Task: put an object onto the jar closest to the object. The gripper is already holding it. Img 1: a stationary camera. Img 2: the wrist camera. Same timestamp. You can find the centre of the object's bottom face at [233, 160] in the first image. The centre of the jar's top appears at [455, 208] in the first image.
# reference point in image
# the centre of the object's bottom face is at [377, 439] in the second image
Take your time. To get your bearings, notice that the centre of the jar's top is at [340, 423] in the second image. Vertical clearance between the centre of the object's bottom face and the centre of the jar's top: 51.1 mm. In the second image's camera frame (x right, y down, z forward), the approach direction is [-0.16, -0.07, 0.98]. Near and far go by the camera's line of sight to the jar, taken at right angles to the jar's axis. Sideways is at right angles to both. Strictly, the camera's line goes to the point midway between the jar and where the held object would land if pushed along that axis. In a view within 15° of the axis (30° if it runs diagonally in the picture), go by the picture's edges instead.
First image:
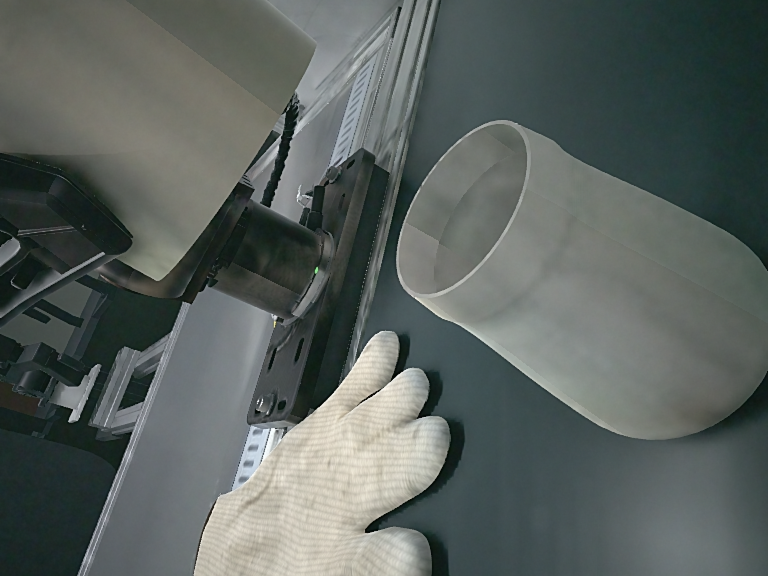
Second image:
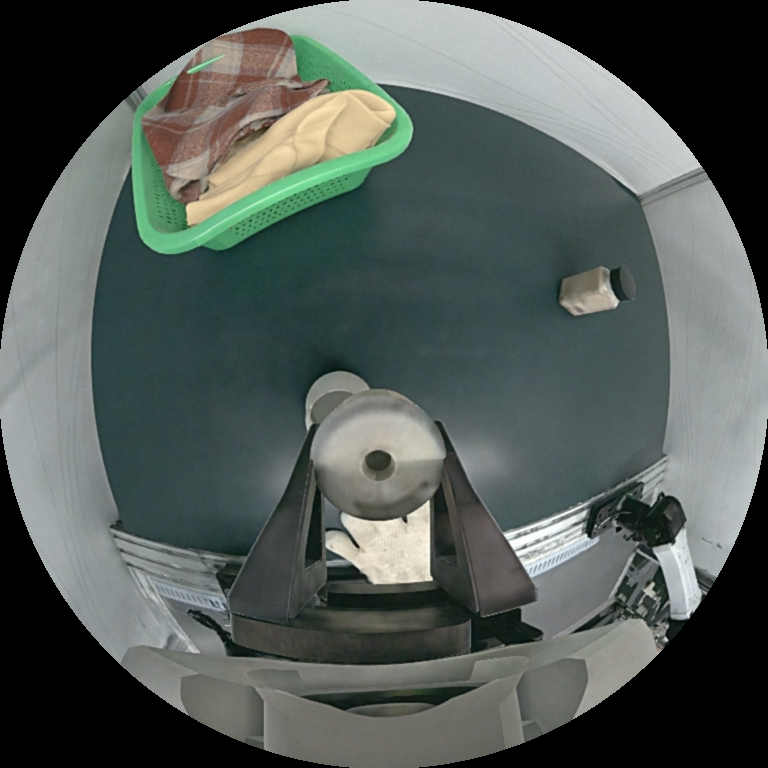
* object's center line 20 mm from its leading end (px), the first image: [126, 87]
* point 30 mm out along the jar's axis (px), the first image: [349, 143]
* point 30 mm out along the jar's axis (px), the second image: [339, 434]
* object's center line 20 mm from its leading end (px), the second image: [377, 452]
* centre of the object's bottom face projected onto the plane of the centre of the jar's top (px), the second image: [367, 419]
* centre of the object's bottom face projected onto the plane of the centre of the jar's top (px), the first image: [449, 275]

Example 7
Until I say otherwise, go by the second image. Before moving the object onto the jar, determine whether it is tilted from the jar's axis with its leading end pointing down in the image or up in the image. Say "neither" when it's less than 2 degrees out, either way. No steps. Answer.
neither

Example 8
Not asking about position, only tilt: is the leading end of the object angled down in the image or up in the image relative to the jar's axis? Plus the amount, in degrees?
1 degree down

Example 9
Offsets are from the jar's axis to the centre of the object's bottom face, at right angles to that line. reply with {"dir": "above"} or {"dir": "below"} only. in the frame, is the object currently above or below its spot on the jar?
{"dir": "above"}

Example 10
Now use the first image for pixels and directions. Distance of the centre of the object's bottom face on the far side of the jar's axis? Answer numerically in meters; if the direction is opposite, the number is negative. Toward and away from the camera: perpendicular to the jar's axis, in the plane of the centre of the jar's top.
-0.013

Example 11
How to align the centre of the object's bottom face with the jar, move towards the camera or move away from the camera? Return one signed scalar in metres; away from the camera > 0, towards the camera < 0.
0.013

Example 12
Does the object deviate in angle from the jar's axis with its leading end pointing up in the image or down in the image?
down

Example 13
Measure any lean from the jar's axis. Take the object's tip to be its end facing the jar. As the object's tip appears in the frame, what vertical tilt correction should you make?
Tip tilted up
